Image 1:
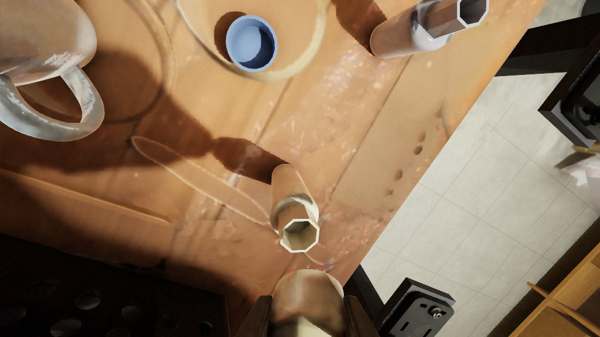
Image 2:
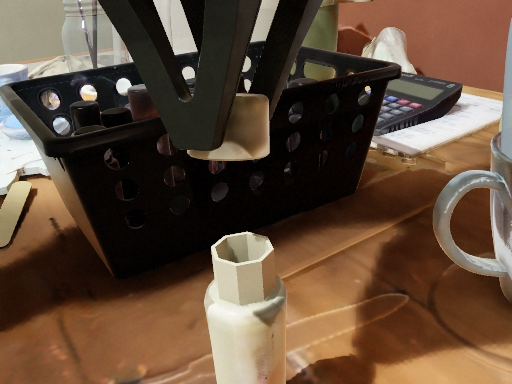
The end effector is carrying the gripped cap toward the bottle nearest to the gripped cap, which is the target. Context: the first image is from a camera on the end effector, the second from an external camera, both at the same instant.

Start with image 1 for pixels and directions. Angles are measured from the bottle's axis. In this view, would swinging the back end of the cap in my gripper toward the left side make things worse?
Yes

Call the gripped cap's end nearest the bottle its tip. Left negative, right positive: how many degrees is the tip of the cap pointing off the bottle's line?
14.6°

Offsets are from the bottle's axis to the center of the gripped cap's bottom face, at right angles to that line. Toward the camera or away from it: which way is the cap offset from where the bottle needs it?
Away

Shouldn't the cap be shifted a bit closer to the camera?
Yes

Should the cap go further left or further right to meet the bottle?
right

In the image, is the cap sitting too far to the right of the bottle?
No
